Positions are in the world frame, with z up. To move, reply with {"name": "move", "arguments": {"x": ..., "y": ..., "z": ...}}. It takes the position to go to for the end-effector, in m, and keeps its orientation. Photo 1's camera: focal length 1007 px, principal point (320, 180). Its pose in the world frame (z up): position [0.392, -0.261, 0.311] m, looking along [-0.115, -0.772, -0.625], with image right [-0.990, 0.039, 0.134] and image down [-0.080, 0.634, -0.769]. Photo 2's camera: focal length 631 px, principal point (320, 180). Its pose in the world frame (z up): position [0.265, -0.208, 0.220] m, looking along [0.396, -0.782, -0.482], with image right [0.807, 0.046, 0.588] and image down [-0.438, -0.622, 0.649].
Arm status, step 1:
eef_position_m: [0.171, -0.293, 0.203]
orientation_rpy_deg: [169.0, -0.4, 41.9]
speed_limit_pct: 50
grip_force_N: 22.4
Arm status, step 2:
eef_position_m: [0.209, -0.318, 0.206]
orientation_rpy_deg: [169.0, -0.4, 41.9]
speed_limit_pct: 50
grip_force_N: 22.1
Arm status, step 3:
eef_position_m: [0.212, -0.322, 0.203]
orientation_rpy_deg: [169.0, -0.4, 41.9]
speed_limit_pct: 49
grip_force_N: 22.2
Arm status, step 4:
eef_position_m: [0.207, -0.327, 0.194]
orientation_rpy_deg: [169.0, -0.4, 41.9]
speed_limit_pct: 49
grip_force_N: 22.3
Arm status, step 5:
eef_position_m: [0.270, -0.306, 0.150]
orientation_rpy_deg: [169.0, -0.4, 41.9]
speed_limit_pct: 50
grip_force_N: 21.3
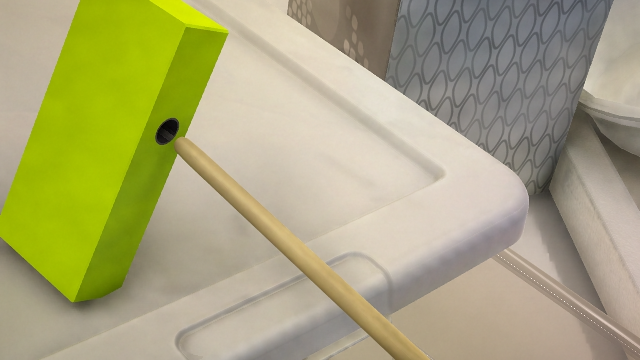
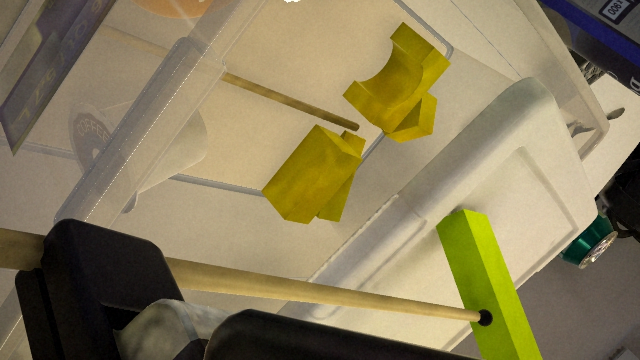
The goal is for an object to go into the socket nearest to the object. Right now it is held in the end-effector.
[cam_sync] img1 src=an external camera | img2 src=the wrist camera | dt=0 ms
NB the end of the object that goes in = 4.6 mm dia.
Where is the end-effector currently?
[0.270, -0.306, 0.150]
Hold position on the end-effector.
{"name": "move", "arguments": {"x": 0.270, "y": -0.306, "z": 0.150}}
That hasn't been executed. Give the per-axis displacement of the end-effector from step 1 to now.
[0.099, -0.013, -0.053]
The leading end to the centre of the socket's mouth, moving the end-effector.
{"name": "move", "arguments": {"x": 0.273, "y": -0.307, "z": 0.152}}
